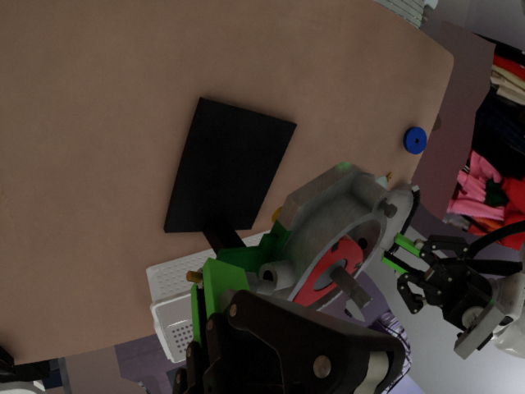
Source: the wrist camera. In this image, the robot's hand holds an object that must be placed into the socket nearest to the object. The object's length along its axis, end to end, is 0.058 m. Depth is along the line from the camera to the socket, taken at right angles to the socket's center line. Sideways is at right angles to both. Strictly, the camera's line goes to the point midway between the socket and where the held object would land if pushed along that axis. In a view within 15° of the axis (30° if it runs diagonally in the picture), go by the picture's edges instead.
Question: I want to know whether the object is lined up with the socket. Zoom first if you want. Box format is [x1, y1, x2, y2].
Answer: [220, 230, 320, 330]
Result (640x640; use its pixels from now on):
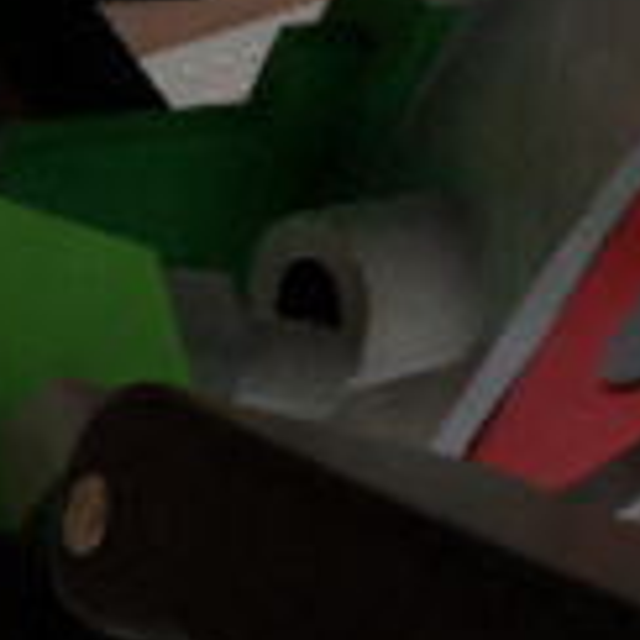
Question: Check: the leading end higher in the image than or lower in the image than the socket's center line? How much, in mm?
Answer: Lower, 7 mm
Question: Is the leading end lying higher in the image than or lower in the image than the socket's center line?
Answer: Lower
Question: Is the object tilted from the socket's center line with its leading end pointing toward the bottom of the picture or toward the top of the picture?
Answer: Down
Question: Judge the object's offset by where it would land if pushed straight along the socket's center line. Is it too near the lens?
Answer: Yes
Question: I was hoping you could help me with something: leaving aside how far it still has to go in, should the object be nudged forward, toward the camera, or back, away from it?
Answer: back
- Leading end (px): [319, 372]
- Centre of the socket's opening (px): [307, 304]
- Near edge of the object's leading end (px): [352, 367]
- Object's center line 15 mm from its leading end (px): [203, 357]
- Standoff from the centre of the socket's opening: 4 mm
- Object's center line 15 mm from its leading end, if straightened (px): [201, 397]
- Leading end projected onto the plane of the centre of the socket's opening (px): [351, 365]
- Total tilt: 15 degrees
